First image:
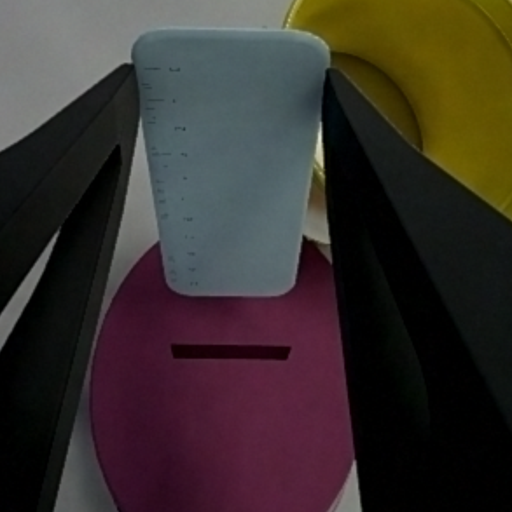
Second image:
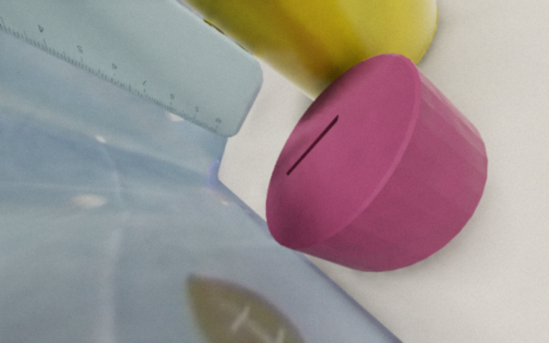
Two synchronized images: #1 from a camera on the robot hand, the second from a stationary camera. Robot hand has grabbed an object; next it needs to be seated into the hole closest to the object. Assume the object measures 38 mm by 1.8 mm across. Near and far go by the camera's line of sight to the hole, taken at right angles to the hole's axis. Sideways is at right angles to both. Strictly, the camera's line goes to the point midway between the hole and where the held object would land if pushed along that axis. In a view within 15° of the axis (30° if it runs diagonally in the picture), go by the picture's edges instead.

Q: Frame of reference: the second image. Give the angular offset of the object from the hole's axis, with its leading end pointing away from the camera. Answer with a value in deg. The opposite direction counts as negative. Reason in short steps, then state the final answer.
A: Leading end at [249, 111]
50 mm back along its center line: [114, 34]
If it were straight, that would be at [120, 37]
The difference has a component of 7.7 px nearer to the camera
At about 2.58 px/mm, that's 7.7 / 2.58 = 3.0 mm
Its back end leans asin(3.0 / 50) = 3° that way, so its leading end points further from the camera
Answer: 3

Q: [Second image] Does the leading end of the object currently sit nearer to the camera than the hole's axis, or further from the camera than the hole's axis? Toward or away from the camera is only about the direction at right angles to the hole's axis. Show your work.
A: The second image: leading end at [249, 111], hole at [308, 150]
The first image: leading end at [230, 294], hole at [230, 352]
Let g be the gap along the axis, d the offset away from the second image's camera, and s the offset downward in the second image
s ≈ -1.5 mm
In the second image it looks 31.3 mm out along the axis: 0.91 g + 0.41 d = 31.3
In the first image it looks 13.1 mm out along the axis: 0.31 g + 0.9 d - 0.3 s = 13.1
Solving: g = 33.2 mm, d = 2.6 mm
Answer: further

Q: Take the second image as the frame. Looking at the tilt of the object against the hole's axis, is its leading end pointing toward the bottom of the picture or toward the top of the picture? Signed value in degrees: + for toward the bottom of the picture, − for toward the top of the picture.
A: 0

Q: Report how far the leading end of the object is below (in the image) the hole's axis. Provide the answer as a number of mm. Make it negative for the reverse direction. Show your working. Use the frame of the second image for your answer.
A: Leading end at [249, 111], hole at [308, 150]
Gap along the axis ≈ 33.1 mm
Pushed straight in, it lands at [308, 146]
Its miss has a component of 3.2 px toward the top of the picture
Scale that way ≈ 2.06 px/mm
Offset = 3.2 / 2.06 = 1.6 mm
Answer: -1.6
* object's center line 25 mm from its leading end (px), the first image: [230, 258]
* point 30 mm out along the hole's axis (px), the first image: [228, 311]
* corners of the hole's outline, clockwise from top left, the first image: [170, 343], [290, 345], [290, 360], [168, 358]
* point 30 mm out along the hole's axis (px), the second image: [254, 118]
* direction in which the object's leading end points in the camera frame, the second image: [0.85, 0.39, 0.34]
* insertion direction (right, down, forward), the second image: [0.86, 0.42, 0.29]
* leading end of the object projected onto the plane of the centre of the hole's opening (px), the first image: [231, 340]

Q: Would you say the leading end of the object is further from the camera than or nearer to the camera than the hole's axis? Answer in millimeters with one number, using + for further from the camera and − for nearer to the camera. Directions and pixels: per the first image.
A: 3.0

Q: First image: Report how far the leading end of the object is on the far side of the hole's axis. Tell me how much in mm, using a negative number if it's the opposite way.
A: 3.0
